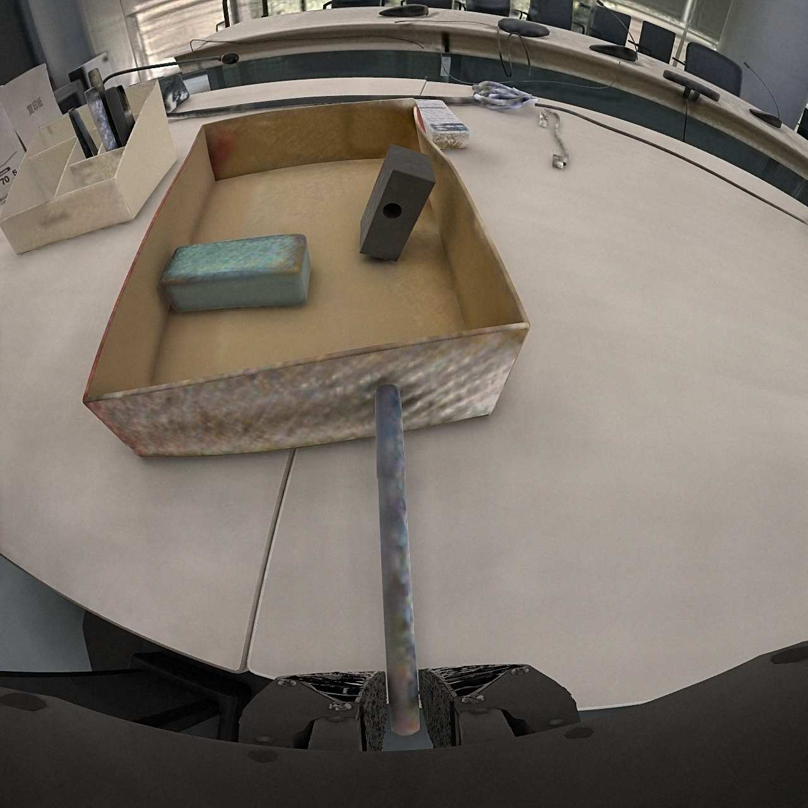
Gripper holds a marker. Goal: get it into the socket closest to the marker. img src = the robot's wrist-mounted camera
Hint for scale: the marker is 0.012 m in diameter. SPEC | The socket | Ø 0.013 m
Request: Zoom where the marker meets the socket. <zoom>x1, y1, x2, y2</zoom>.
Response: <zoom>90, 70, 520, 500</zoom>
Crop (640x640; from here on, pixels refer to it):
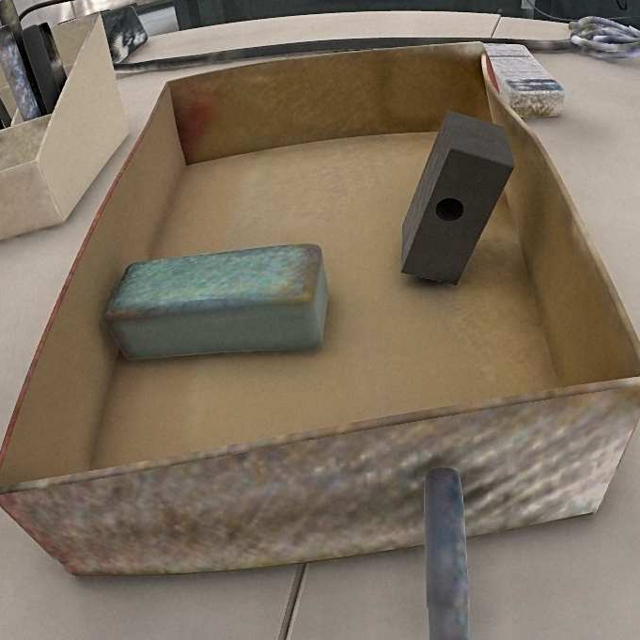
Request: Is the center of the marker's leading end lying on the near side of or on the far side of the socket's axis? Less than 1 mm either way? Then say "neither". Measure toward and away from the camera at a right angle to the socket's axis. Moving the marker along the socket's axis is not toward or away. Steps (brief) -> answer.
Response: Leading end at [442, 474], socket at [449, 209]
Gap along the axis ≈ 140.1 mm
Pushed straight in, it lands at [433, 217]
Its miss has a component of 7.4 px to the far side
Scale that way ≈ 1.77 px/mm
Offset = 7.4 / 1.77 = 4.2 mm
So: far side
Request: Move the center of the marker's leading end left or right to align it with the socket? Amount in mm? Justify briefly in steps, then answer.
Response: Leading end at [442, 474], socket at [449, 209]
Gap along the axis ≈ 140.1 mm
Pushed straight in, it lands at [433, 217]
Its miss has a component of 16.8 px left
Scale that way ≈ 2.19 px/mm
Offset = 16.8 / 2.19 = 7.7 mm
So: right, 7.7 mm
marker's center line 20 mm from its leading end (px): [444, 531]
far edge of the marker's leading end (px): [443, 483]
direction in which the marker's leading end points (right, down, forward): [-0.06, -0.86, 0.51]
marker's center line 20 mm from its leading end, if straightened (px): [445, 532]
